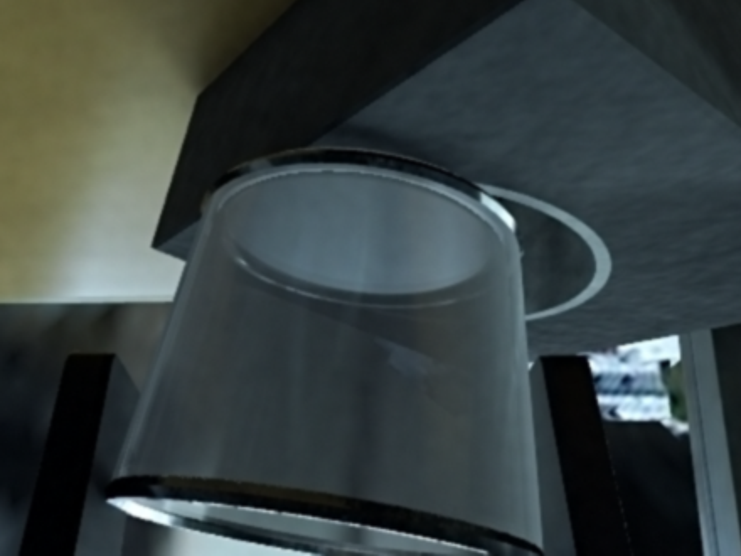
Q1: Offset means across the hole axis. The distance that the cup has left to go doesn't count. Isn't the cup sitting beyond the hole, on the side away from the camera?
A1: No

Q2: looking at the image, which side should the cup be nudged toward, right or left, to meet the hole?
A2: right

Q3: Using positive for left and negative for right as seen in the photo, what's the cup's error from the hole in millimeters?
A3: +14 mm
